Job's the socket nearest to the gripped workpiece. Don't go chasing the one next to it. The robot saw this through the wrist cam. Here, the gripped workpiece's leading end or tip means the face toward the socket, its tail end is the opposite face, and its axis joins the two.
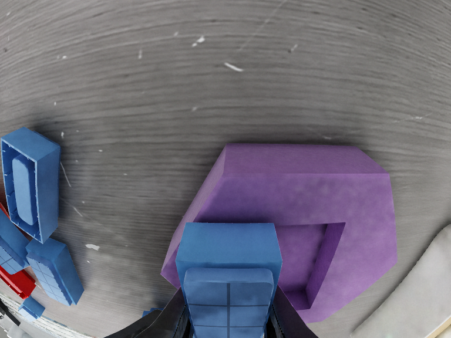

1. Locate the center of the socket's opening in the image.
(292, 277)

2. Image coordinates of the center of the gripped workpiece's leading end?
(229, 278)

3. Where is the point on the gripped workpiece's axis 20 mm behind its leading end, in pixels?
(228, 317)

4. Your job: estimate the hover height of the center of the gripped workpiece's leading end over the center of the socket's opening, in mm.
2 mm

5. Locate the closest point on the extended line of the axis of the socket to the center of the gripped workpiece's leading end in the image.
(293, 281)

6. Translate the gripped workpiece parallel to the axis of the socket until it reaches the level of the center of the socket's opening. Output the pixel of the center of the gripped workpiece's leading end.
(229, 274)

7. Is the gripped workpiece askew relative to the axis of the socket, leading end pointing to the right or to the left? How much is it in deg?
Left, 1 deg

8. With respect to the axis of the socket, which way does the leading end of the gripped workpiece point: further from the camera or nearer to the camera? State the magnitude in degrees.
Further, 1 deg

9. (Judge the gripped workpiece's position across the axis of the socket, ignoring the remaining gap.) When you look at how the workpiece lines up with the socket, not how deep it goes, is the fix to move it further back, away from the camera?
Yes

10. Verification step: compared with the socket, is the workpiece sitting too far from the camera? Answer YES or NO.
NO
